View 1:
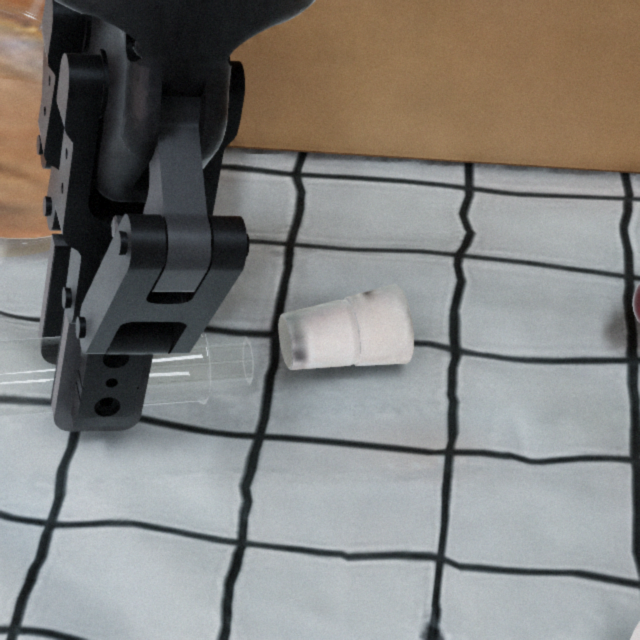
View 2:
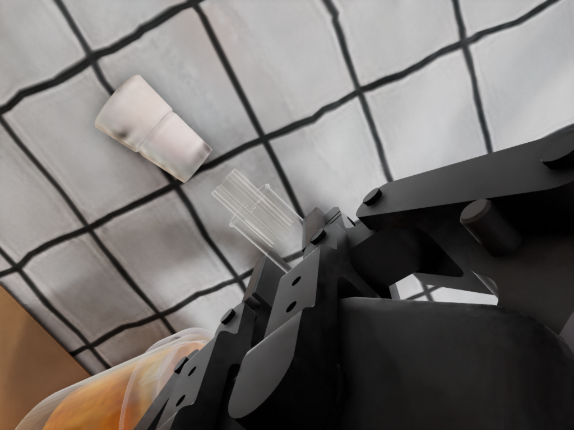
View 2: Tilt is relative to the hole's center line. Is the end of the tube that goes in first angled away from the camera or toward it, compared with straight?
away
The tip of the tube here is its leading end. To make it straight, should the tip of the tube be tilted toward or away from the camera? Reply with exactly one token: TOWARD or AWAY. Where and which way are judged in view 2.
TOWARD
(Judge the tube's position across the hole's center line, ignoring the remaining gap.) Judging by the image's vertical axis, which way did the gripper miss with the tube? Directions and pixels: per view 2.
Up
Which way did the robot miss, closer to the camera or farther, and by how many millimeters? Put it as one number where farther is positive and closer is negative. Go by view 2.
+4.0 mm
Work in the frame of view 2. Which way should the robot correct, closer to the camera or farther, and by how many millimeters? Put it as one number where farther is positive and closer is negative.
-4.0 mm
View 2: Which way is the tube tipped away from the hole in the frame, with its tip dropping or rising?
rising
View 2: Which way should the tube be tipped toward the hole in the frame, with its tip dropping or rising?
dropping
